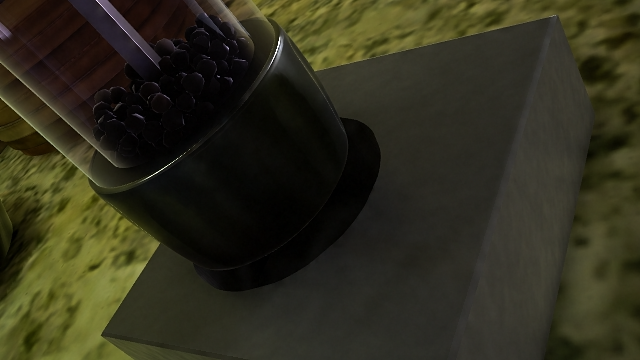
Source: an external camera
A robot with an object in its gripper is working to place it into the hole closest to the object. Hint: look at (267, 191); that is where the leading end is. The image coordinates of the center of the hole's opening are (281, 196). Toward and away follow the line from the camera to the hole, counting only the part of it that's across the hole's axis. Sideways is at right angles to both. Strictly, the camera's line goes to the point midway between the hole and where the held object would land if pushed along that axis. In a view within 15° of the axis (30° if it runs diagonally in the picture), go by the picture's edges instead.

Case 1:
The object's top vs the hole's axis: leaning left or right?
Left

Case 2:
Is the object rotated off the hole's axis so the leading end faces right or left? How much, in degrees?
Right, 1.6°

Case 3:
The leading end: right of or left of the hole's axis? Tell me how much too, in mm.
Left, 2 mm

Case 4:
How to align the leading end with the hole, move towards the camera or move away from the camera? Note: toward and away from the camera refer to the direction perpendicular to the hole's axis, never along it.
Towards

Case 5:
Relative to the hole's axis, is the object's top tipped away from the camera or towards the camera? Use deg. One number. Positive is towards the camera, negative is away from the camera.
-1.5

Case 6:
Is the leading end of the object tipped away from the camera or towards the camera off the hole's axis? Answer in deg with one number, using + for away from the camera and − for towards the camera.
-1.5
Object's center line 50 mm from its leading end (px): (139, 54)
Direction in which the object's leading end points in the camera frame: [0.55, 0.64, 0.53]
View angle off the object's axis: 60.3°
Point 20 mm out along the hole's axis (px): (238, 146)
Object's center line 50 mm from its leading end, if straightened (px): (144, 51)
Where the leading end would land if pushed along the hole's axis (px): (273, 198)
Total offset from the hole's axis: 3 mm
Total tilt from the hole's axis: 2.1°
